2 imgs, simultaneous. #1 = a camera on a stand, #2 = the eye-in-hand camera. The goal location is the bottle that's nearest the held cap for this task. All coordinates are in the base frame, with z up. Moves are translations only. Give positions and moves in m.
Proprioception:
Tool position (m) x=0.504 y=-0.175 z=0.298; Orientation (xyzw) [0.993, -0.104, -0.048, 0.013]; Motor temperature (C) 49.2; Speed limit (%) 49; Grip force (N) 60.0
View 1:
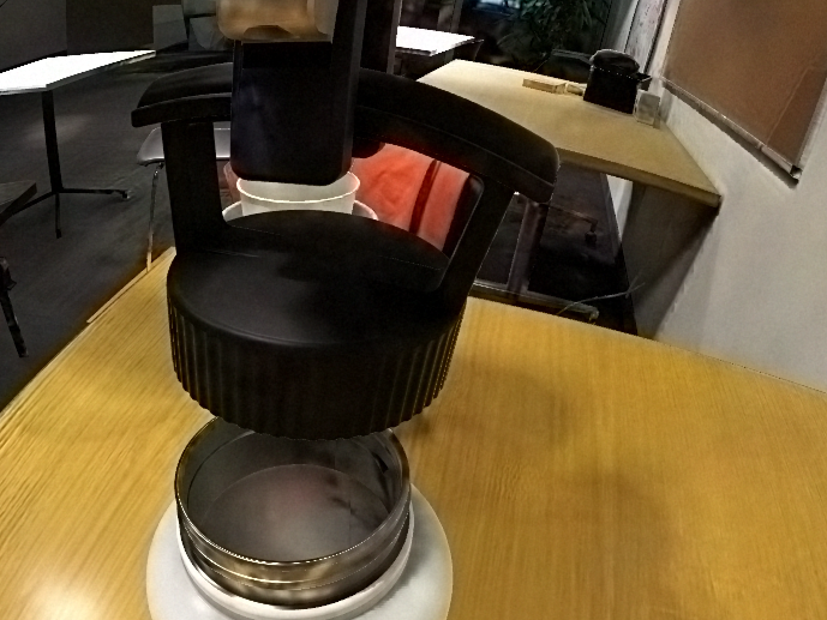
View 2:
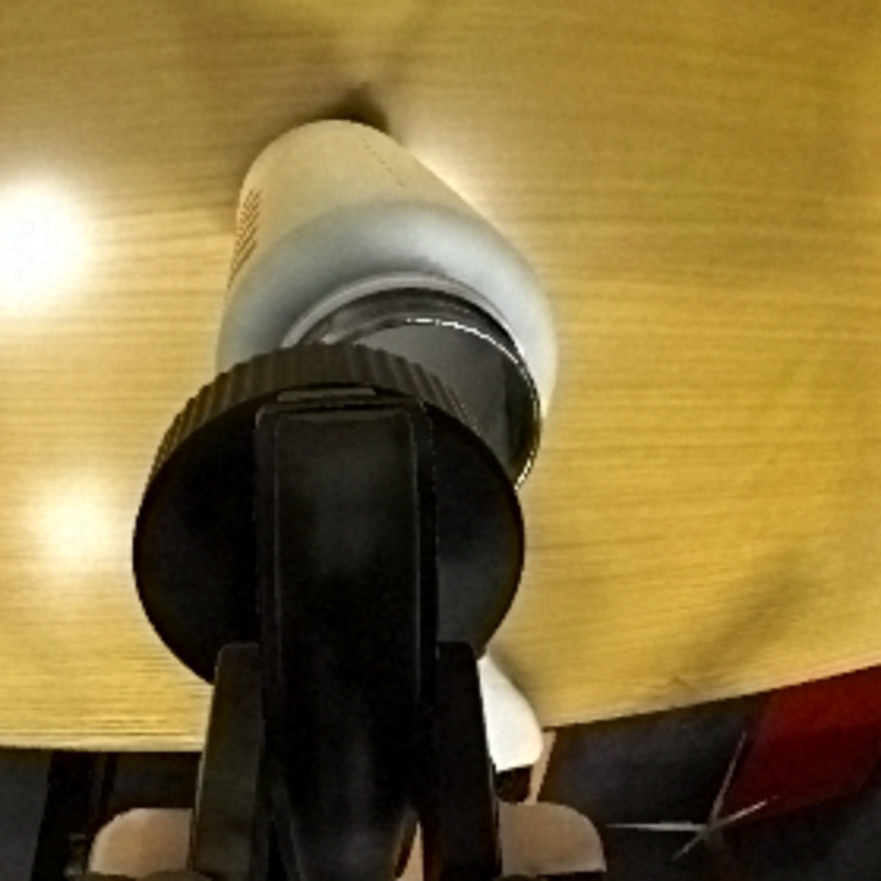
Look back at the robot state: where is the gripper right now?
x=0.504 y=-0.175 z=0.298

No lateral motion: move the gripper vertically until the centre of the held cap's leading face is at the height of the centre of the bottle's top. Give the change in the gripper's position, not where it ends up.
x=0.000 y=0.000 z=-0.021
